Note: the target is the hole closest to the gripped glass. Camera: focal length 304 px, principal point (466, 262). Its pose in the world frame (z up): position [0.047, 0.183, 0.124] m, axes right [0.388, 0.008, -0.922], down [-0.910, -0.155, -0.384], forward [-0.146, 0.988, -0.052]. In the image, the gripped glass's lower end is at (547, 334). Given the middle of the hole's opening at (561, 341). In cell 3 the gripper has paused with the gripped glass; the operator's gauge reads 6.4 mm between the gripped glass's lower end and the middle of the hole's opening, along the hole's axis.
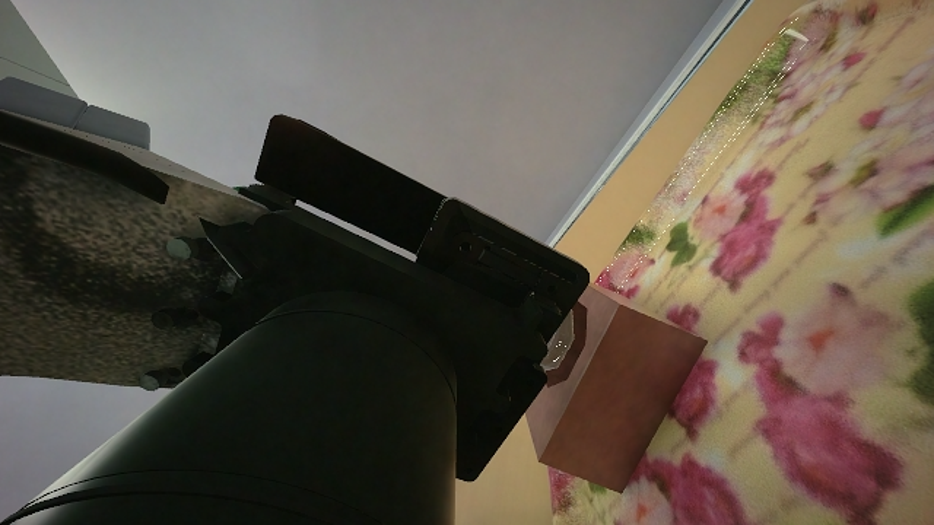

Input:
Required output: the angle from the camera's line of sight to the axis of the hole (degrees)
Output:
66.0

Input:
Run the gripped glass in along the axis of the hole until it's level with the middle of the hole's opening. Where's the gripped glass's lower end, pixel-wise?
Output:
(556, 338)

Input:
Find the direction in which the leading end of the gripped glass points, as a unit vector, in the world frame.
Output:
[-0.06, 0.27, -0.96]

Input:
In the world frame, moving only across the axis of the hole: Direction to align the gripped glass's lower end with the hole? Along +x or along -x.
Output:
+x

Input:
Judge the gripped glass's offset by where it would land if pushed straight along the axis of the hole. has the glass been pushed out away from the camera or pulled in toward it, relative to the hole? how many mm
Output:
pushed out away from the camera, 8.0 mm

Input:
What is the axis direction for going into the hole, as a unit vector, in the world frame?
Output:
[0.00, 0.00, -1.00]

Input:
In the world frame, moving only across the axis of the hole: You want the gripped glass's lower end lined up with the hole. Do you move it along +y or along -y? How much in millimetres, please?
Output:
7.9 mm -y

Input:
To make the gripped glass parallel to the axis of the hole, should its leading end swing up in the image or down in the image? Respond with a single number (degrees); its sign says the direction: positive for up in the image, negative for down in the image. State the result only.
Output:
-0.9

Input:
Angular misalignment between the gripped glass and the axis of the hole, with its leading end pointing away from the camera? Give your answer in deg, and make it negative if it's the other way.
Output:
16.0

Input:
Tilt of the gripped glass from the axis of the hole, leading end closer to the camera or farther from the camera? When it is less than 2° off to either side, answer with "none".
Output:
Farther
